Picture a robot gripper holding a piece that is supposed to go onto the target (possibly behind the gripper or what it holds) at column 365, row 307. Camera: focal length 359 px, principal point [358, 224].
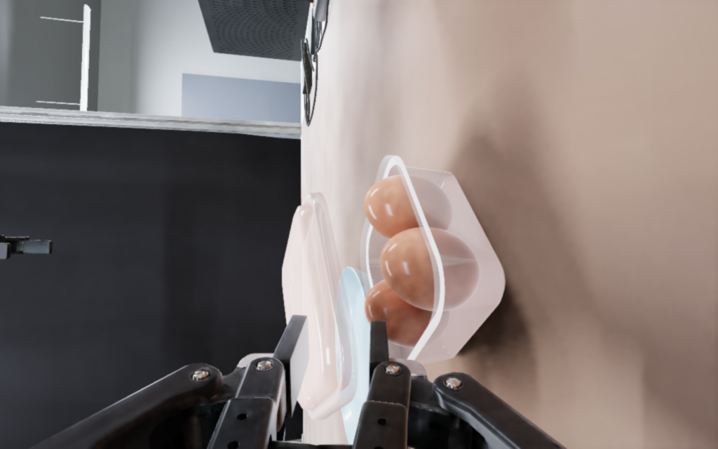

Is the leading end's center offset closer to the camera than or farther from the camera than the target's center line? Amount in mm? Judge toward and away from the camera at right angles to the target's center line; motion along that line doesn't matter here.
Hard to tell from this view: probably between 4 mm closer and 7 mm farther. A closer look or another angle would help.

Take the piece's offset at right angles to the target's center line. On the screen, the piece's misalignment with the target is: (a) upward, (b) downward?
(a) upward

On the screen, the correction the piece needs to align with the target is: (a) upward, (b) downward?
(b) downward

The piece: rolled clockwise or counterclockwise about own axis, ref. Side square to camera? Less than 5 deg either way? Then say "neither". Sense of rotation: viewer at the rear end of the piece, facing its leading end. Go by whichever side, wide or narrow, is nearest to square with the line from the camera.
Counterclockwise

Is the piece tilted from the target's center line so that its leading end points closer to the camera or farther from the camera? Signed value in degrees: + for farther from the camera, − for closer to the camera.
+6

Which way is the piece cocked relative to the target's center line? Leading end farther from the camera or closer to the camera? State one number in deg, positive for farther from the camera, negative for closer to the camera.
+6

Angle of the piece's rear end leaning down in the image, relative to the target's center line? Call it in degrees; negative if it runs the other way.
+3
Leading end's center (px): [318, 307]
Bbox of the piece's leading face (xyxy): [295, 173, 367, 424]
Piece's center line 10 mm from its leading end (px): [300, 309]
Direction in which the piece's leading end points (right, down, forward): [0.94, -0.03, 0.34]
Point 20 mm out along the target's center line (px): [330, 309]
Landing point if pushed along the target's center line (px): [365, 304]
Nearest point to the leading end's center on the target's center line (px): [319, 310]
